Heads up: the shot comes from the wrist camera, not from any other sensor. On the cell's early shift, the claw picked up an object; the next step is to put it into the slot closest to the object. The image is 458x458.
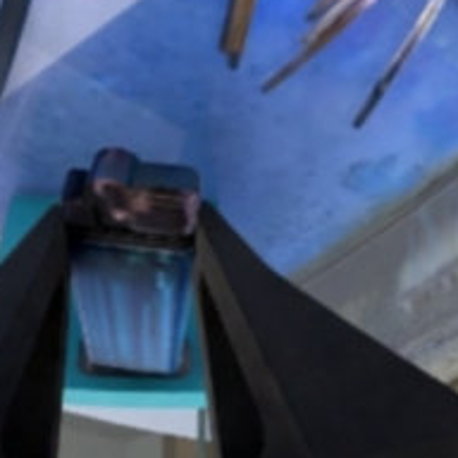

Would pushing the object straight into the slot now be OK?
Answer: No. Roll the object 7° anticlockwise, as seen from its back end. Then slide it straight in.
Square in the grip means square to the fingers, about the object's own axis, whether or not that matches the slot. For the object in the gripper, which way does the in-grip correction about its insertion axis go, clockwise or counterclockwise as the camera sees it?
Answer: counterclockwise
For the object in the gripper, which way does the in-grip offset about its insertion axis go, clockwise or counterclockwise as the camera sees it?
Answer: clockwise
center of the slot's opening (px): (134, 356)
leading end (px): (134, 356)
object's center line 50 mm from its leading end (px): (132, 272)
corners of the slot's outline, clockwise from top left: (89, 338), (181, 340), (182, 374), (86, 372)
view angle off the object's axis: 23°
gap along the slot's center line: 1.3 mm
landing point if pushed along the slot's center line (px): (134, 357)
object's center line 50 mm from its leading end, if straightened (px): (130, 271)
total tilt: 1°
